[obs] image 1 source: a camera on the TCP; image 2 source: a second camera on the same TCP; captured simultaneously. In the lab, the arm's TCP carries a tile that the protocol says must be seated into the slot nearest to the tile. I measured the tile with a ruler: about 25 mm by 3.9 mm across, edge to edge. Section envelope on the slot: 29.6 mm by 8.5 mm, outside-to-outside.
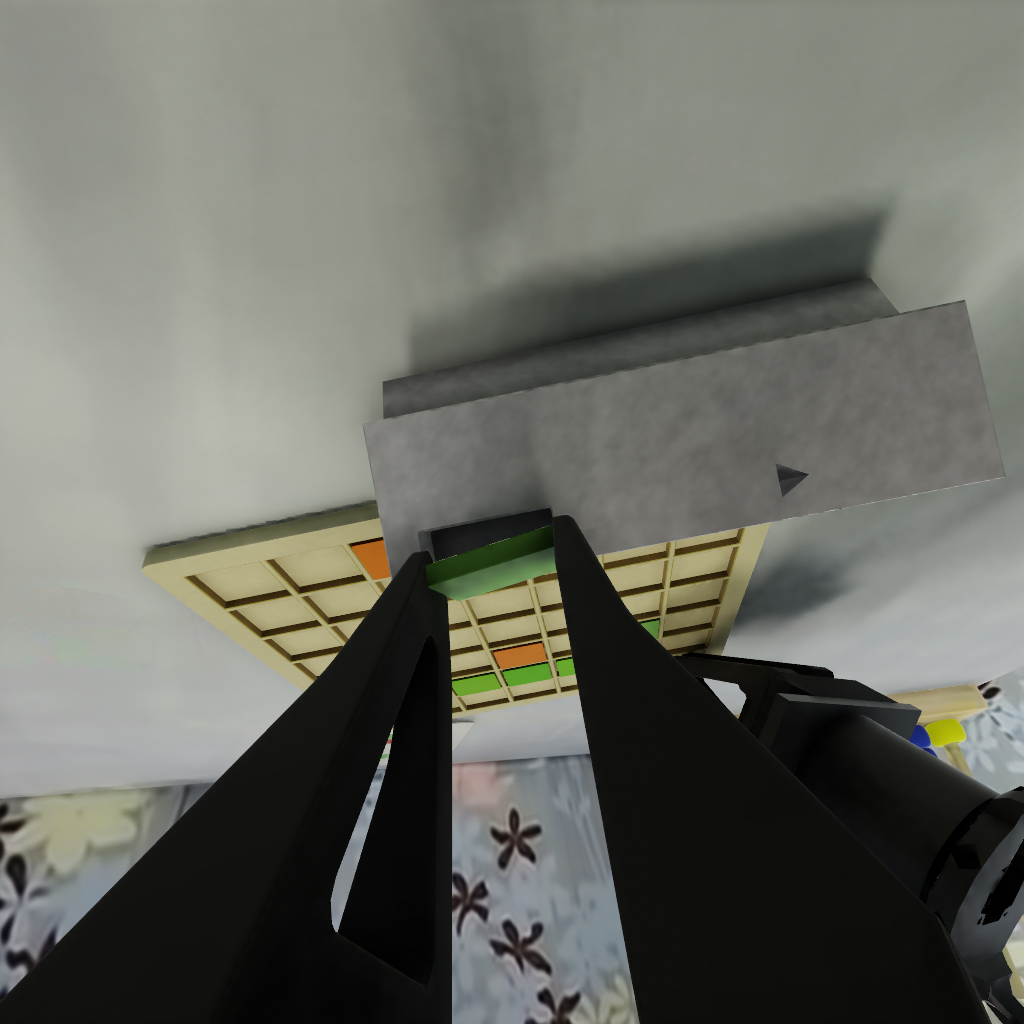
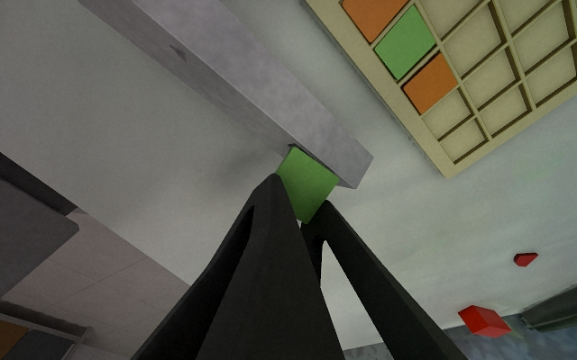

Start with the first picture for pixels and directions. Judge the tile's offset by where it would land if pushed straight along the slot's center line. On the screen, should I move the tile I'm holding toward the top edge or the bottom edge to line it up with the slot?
top
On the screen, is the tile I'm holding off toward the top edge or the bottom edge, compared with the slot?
bottom
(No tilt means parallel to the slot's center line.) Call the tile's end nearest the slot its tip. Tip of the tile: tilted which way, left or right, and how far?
5° to the right
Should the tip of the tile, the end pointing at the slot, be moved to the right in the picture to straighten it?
No
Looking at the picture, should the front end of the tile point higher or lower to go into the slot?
higher
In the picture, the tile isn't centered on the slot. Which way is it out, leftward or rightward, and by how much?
Rightward, 5 mm
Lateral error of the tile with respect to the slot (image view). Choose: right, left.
Right
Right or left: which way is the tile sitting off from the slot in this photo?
right
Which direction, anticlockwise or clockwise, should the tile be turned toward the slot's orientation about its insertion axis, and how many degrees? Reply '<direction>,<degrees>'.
clockwise,7
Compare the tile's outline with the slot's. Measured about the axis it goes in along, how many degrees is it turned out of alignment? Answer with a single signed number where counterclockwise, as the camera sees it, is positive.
+7 degrees
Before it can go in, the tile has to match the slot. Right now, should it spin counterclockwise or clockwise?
clockwise
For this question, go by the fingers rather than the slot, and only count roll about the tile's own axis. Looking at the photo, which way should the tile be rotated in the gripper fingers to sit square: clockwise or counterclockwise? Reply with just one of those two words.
clockwise
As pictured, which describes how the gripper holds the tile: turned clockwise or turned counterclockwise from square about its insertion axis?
It's held turned counterclockwise from square.
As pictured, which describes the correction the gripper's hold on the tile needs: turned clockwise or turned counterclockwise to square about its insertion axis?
It needs to be turned clockwise.
